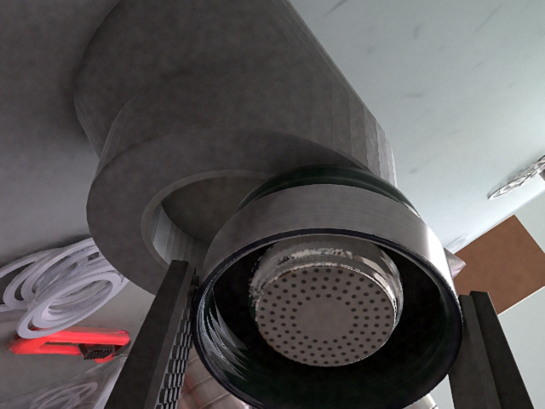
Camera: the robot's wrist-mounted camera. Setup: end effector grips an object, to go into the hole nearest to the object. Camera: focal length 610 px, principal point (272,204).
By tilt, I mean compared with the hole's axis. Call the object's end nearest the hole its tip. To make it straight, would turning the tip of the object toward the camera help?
Yes
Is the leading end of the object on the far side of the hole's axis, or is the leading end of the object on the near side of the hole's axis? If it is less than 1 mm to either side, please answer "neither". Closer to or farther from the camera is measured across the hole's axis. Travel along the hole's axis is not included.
near side
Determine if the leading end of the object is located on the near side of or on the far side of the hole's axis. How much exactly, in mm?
near side, 10.6 mm
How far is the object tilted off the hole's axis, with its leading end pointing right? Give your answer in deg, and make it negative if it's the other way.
1.8
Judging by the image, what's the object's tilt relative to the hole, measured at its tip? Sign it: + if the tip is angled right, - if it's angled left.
1.8°
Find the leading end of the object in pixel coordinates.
(324,248)
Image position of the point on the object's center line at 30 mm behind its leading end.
(324,318)
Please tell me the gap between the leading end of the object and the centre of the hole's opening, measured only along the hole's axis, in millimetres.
9.5 mm
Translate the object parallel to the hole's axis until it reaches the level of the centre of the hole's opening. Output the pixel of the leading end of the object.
(324,224)
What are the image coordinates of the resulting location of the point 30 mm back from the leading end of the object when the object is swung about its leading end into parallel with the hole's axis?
(325,338)
